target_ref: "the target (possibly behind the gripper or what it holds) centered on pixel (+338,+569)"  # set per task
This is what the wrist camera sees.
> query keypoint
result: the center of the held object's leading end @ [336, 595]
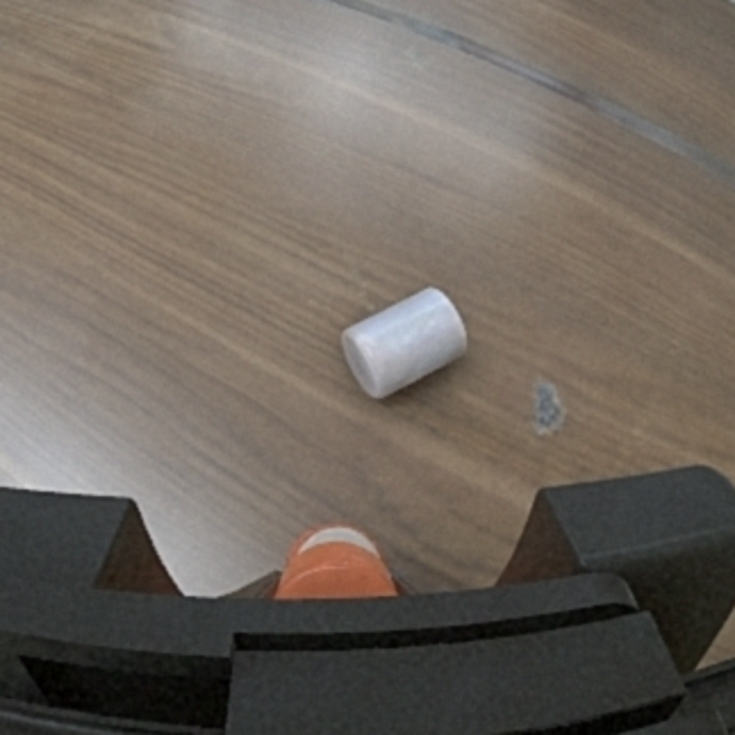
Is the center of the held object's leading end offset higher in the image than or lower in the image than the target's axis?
Lower
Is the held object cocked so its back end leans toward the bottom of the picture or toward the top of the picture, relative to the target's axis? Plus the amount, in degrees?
Can't tell exactly from this view: probably between 40 deg up and 28 deg down. I'd look again from closer, or from another side.
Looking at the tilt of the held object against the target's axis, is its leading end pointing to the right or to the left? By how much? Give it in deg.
Can't tell exactly from this view: probably between 18 deg left and 50 deg right. A closer look or another angle would help.
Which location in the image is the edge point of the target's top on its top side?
[338, 526]
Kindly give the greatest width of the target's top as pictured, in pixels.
88 px
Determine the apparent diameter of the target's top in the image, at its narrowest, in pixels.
84 px
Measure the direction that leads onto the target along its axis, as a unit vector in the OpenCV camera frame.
[-0.05, 0.50, 0.87]
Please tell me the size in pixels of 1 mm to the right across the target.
3.9
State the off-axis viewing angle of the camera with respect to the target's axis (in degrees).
4 deg
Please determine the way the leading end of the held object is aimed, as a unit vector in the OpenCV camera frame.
[0.02, 0.29, 0.96]
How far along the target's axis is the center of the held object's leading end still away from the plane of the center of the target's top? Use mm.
Unclear when looking along the axis: roughly 0 to 16 mm. A look from the side would settle it.
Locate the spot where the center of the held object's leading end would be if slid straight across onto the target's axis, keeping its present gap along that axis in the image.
[342, 568]
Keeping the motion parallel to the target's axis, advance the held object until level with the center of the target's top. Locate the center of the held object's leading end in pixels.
[333, 594]
